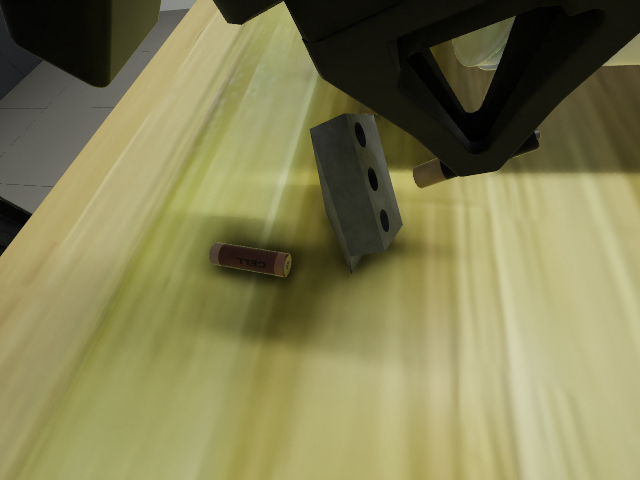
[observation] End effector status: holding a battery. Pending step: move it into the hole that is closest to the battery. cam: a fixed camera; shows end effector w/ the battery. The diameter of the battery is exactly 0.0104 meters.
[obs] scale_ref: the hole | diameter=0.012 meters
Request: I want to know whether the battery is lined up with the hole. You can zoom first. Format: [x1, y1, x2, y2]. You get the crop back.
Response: [330, 130, 450, 250]
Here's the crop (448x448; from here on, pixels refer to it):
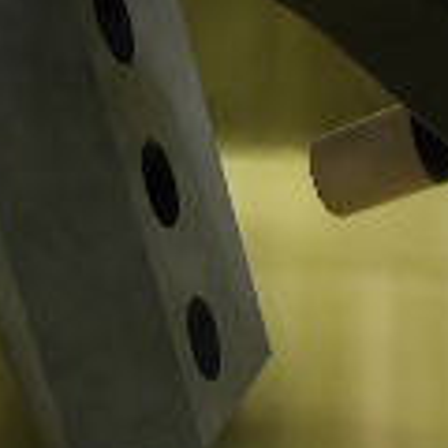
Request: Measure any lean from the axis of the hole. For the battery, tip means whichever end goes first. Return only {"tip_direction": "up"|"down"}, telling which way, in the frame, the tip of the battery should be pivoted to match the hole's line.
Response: {"tip_direction": "up"}
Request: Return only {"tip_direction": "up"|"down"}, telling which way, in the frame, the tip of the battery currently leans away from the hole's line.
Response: {"tip_direction": "down"}
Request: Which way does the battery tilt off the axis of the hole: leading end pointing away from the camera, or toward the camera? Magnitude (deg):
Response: away, 9 deg
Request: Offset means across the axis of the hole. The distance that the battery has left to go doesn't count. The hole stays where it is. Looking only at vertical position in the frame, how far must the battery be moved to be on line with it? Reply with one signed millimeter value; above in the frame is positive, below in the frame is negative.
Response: +5.1 mm
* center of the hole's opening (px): [160, 184]
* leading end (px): [326, 179]
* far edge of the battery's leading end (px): [341, 174]
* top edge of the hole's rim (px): [149, 138]
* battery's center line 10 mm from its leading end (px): [409, 149]
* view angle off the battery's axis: 70 deg
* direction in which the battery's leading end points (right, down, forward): [-0.72, 0.20, 0.67]
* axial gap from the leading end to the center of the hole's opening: 20.2 mm
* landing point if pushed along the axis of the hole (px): [170, 221]
